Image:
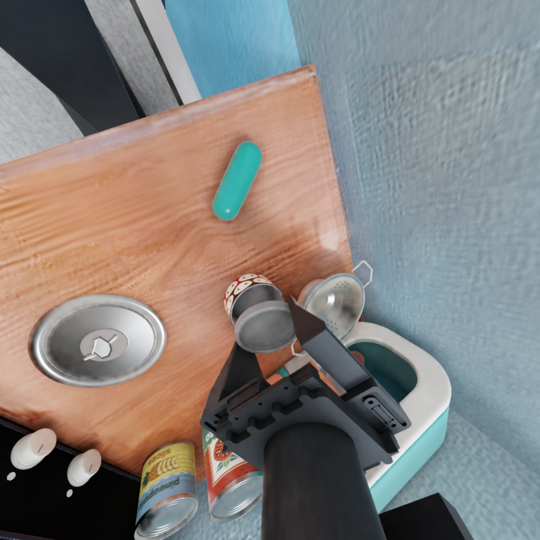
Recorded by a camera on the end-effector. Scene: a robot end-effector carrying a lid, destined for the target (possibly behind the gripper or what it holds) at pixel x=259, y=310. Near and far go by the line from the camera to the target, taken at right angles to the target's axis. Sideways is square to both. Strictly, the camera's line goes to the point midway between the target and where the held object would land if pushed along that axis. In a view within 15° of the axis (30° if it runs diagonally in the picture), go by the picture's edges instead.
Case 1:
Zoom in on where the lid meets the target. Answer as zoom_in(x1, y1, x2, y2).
zoom_in(200, 260, 330, 390)
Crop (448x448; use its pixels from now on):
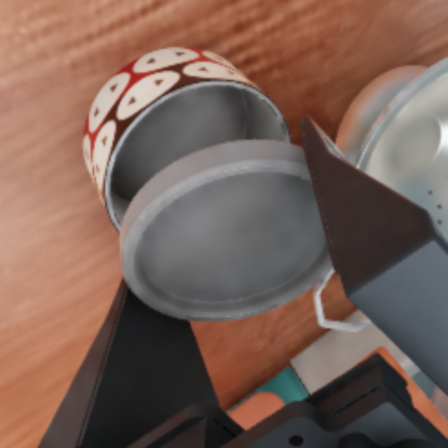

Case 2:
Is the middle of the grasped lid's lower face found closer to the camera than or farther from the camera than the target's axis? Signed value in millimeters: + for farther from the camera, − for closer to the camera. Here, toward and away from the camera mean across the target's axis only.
7.3

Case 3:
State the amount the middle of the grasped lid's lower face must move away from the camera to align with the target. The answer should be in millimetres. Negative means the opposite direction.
-7.3

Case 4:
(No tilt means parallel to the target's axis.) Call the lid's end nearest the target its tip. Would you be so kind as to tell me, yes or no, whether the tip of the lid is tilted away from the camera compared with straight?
No

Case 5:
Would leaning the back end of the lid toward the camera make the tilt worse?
No
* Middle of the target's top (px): (203, 172)
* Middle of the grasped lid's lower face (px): (234, 224)
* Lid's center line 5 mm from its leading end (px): (238, 237)
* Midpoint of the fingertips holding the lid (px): (232, 193)
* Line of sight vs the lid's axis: 50.6°
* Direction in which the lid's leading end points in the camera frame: [-0.21, -0.54, 0.81]
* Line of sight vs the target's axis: 36.9°
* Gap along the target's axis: 19.3 mm
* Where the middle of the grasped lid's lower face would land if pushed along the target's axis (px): (210, 190)
